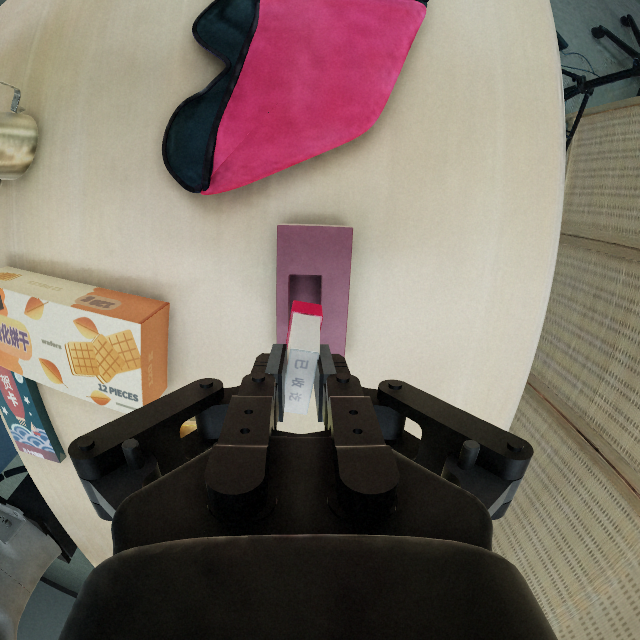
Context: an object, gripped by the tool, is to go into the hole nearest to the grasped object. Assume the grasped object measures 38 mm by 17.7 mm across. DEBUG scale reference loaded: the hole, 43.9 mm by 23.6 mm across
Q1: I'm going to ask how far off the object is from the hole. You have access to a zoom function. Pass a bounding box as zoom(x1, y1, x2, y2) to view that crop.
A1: zoom(240, 230, 410, 400)
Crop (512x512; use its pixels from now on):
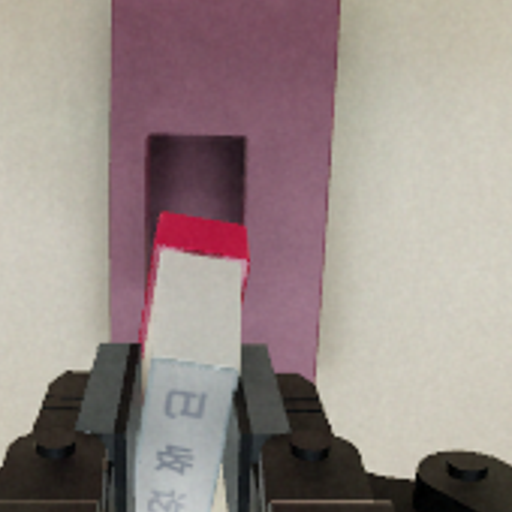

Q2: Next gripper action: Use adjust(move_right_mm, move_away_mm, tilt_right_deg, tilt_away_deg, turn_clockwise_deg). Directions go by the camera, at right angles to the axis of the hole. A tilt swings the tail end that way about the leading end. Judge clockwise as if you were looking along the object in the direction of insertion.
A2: adjust(0.4, -7.2, 0, 1, -8)

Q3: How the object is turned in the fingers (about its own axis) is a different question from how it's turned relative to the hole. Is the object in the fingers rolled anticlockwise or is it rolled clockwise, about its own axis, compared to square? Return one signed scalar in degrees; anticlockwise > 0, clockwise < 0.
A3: -9
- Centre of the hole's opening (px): (194, 225)
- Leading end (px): (188, 305)
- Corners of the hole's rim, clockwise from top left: (146, 133), (248, 136), (240, 313), (144, 310)
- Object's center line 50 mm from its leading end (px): (180, 416)
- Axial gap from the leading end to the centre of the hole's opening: 33.3 mm
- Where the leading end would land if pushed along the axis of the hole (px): (191, 254)
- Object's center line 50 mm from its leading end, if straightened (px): (181, 419)
